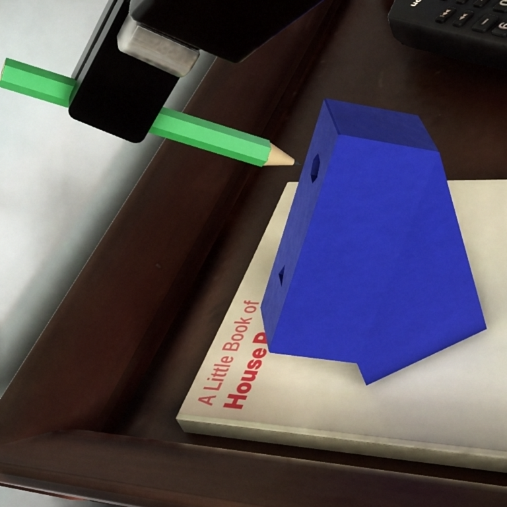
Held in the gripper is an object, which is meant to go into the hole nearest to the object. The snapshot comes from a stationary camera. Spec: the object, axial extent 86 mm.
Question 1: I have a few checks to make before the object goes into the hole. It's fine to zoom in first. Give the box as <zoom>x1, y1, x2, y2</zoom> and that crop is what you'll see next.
<zoom>180, 90, 340, 250</zoom>
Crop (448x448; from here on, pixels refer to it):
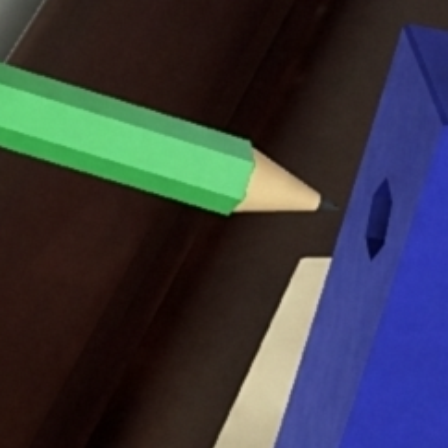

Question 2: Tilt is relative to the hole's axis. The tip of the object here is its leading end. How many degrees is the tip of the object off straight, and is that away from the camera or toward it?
6°, away from the camera

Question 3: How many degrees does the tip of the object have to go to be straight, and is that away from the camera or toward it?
6°, toward the camera

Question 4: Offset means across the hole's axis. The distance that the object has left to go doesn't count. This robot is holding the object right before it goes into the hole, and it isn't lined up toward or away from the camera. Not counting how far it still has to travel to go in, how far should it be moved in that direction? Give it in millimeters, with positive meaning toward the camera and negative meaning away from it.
-2 mm

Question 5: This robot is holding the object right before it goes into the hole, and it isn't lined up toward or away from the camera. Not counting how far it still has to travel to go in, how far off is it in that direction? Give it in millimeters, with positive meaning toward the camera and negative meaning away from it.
+2 mm

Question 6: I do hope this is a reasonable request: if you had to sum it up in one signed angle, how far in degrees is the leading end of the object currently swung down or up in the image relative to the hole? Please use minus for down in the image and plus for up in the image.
-7°

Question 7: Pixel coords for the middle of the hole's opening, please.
(378, 219)

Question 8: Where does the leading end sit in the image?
(338, 209)

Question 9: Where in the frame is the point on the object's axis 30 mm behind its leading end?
(67, 125)

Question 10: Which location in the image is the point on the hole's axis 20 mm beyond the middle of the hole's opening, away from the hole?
(192, 188)

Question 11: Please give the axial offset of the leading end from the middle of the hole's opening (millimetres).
5 mm

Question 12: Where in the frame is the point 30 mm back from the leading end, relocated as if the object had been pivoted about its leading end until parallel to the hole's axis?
(52, 161)

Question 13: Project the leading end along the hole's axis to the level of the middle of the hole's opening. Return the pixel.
(383, 216)

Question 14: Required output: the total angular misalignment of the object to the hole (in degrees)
9°
